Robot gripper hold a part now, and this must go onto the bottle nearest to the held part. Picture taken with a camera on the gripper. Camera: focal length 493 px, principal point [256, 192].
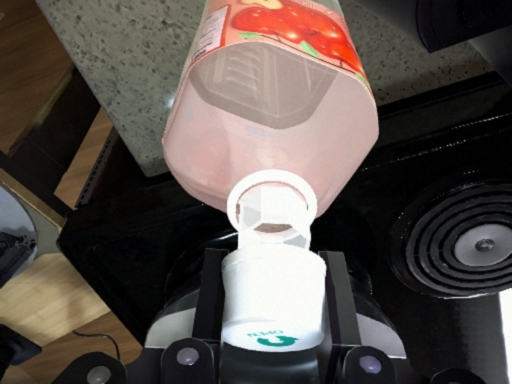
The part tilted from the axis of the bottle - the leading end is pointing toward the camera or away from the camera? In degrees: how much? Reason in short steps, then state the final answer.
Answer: If it were straight, the part would be seen about 46° from end-on
It's seen about 65° from end-on
Its rear end leans 65 - 46 = 19° away from the camera, so its leading end points toward the camera
So: Toward, 19°
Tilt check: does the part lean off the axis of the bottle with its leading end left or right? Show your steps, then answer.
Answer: Leading end at [273, 266]
20 mm back along its center line: [273, 332]
If it were straight, that would be at [274, 321]
The difference has a component of 2.2 px left
At about 3.67 px/mm, that's 2.2 / 3.67 = 0.6 mm
Its rear end leans asin(0.6 / 20) = 2° that way, so its leading end points right
So: Right
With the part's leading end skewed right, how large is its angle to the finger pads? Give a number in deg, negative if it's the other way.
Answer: 0
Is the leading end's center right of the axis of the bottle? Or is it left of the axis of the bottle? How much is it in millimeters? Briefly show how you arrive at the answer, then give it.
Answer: Leading end at [273, 266], bottle at [273, 247]
Gap along the axis ≈ 13.9 mm
Pushed straight on, it lands at [272, 235]
Its miss has a component of 0.3 px left
Scale that way ≈ 3.07 px/mm
Offset = 0.3 / 3.07 = 0.1 mm
So: Left, 0.1 mm
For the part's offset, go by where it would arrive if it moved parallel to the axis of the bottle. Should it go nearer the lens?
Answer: No
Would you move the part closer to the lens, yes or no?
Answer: No
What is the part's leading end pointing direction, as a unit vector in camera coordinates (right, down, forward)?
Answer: [0.03, -0.83, 0.55]
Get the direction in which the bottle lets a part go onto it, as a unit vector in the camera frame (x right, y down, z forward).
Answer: [0.01, -0.61, 0.79]
